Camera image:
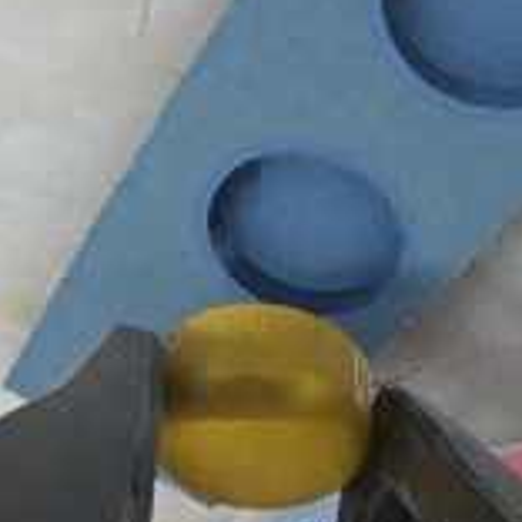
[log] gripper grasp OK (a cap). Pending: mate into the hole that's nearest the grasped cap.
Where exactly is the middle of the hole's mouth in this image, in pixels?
[304, 238]
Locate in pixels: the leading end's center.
[260, 385]
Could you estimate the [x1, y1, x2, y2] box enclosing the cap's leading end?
[150, 302, 371, 455]
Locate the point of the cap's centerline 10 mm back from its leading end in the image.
[255, 442]
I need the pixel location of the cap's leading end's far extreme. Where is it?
[235, 452]
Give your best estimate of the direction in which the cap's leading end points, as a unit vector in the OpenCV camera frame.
[0.06, -0.64, 0.76]
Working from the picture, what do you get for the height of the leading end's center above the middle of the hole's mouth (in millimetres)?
30.6 mm
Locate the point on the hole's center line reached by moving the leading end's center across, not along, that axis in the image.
[255, 372]
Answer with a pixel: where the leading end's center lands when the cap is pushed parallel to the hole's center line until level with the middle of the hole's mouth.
[308, 251]
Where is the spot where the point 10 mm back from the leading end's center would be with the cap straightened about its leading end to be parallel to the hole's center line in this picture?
[240, 439]
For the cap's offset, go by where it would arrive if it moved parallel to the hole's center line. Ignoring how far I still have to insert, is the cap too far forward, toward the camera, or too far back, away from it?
It's too far back.
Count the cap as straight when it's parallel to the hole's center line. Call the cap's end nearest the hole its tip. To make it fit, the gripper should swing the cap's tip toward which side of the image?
Right
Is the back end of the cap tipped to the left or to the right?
right
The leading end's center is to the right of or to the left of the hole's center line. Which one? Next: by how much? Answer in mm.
Right, 1.2 mm
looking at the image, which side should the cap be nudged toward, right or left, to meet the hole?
left
